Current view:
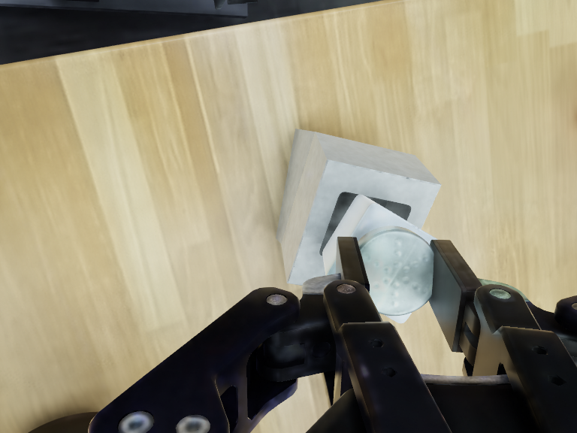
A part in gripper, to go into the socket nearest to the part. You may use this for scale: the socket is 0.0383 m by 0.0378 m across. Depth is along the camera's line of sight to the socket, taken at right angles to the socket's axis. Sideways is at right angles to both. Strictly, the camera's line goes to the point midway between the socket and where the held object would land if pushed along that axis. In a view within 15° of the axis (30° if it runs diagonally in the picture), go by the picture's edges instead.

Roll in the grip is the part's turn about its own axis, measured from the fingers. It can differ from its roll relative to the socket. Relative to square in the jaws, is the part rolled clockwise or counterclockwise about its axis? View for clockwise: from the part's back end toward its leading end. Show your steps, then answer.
Across its leading end, its midline runs from [351, 272] to [389, 210]
Square in the fingers, that would run from [369, 277] to [371, 205]
So it's rolled about 29° clockwise
So: Clockwise
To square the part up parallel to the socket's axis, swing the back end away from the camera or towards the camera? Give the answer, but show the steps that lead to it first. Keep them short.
Leading end at [370, 242]
50 mm back along its center line: [387, 264]
If it were straight, that would be at [401, 309]
The difference has a component of 40.0 px towards the camera
At about 2.01 px/mm, that's 40.0 / 2.01 = 19.9 mm
Its back end leans asin(19.9 / 50) = 23° that way, so its leading end points away from the camera
So: Away
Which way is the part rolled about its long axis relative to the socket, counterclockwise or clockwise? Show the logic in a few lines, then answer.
Across its leading end, its midline runs from [351, 272] to [389, 210]
Matched to the socket, that would run from [360, 276] to [380, 207]
So it's rolled about 16° clockwise
So: Clockwise
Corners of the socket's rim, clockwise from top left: [340, 190], [413, 205], [386, 267], [317, 255]
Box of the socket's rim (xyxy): [317, 190, 413, 267]
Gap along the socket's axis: 10.4 mm
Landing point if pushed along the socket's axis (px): [365, 231]
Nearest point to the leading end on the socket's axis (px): [369, 242]
